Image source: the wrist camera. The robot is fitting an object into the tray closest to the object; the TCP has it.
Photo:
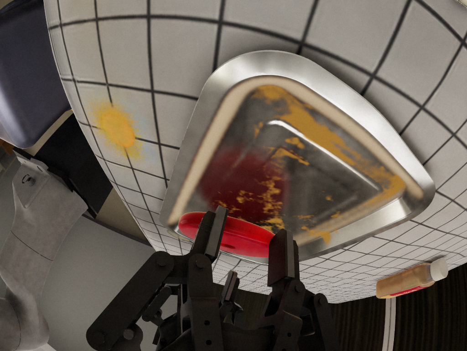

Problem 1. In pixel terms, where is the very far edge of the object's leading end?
(232, 241)
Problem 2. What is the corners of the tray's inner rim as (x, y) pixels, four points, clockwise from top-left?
(248, 53), (431, 202), (269, 266), (165, 228)
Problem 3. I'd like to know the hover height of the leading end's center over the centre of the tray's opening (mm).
6.9
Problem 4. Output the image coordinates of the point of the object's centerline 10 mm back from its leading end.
(228, 241)
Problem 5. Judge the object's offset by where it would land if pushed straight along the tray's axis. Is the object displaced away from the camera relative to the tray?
Yes
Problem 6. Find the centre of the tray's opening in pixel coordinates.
(267, 225)
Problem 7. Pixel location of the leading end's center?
(230, 231)
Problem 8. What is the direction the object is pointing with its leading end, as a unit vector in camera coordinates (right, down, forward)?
[0.25, -0.84, 0.48]
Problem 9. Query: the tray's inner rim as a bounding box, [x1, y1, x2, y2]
[165, 53, 431, 266]
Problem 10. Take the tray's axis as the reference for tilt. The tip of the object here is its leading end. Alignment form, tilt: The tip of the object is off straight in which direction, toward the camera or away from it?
The tip is off straight by 9° toward the camera.
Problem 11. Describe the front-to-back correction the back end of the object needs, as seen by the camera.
Leaning toward the camera
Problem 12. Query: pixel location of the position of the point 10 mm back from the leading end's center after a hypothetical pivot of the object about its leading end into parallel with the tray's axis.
(228, 240)
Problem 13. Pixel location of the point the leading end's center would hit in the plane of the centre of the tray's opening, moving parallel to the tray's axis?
(232, 225)
